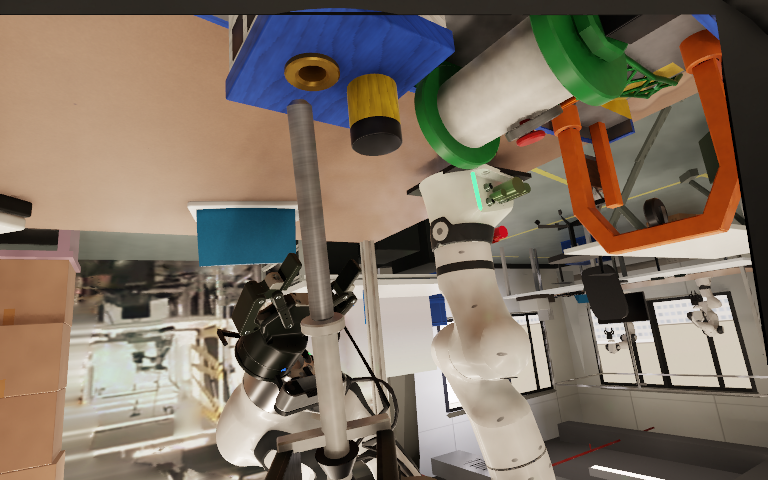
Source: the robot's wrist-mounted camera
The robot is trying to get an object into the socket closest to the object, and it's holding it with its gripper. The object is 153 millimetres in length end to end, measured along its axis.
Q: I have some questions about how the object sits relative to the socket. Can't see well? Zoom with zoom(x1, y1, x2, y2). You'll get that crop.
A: zoom(220, 40, 370, 190)
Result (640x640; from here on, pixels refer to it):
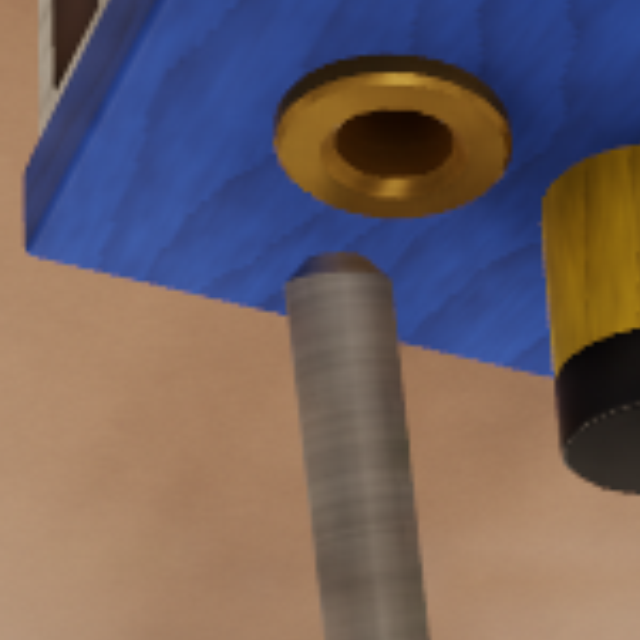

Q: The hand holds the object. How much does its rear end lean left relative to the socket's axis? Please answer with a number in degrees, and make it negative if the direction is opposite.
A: -2.9

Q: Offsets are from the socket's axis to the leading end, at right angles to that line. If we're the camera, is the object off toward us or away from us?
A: away from us

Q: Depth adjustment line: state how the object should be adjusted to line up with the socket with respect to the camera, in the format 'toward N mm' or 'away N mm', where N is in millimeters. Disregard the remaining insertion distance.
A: toward 6 mm

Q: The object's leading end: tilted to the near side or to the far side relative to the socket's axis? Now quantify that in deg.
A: Near side, 20.0 deg

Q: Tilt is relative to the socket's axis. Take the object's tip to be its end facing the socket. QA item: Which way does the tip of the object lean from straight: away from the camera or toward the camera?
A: The tip leans 20.0° toward the camera.

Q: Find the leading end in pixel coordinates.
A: (335, 258)

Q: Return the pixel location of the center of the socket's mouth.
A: (395, 155)

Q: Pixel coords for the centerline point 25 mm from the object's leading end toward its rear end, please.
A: (372, 595)

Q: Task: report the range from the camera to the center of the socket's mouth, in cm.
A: 14.1 cm

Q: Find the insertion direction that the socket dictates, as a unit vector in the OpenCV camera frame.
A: [-0.09, -0.97, 0.22]

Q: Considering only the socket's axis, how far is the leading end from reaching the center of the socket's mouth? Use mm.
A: 5 mm

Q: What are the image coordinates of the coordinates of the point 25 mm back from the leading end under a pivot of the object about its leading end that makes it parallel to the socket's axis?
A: (352, 571)

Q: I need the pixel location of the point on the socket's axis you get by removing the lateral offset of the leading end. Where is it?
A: (398, 210)

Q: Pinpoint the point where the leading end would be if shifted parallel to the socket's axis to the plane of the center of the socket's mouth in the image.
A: (332, 204)
